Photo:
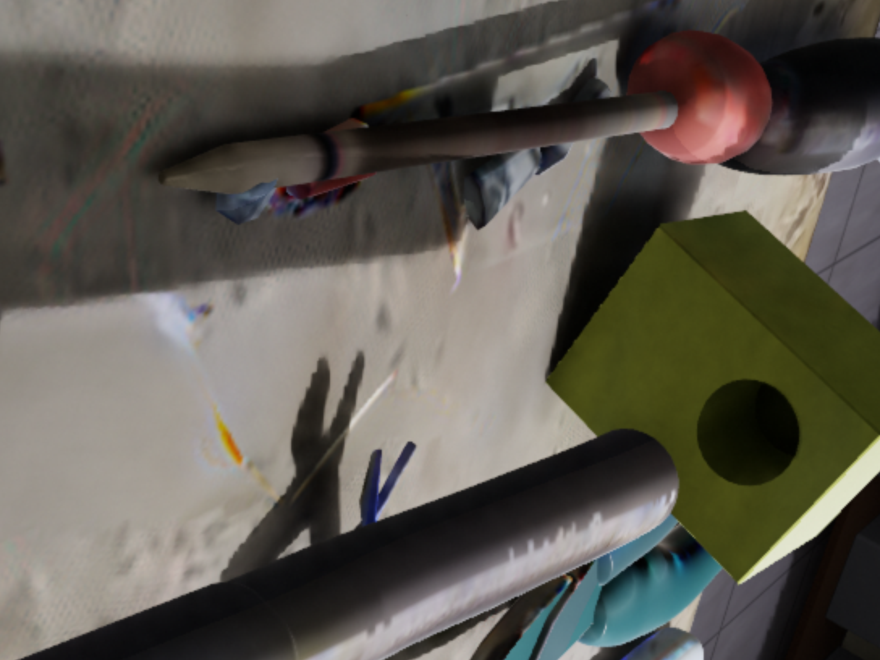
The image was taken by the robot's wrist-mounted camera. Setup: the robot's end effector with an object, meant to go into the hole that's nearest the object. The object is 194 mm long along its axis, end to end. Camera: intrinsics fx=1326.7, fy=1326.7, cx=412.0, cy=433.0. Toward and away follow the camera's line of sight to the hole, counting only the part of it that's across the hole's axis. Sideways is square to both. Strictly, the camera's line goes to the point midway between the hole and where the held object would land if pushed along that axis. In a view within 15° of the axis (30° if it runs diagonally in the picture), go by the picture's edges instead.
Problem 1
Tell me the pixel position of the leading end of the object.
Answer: (630, 479)
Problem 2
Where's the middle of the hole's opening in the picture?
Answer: (746, 432)
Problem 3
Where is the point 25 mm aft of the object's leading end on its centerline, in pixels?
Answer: (545, 518)
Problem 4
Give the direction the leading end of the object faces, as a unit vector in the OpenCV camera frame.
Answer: [0.64, -0.21, 0.74]
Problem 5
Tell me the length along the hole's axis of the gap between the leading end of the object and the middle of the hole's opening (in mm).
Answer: 34
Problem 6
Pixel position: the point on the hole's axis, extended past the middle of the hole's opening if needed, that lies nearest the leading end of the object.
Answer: (654, 473)
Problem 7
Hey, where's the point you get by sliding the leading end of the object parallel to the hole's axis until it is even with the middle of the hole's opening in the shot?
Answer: (723, 438)
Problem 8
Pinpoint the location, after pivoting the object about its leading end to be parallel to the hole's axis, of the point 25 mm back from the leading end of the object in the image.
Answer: (546, 516)
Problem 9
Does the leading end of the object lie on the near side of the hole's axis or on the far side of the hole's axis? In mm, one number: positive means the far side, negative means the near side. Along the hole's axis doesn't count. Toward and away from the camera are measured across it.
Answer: 5
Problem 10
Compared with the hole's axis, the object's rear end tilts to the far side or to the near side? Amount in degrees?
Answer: 1° to the far side
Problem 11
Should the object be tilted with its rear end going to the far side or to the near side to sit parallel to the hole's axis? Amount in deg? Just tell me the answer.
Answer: 1° to the near side
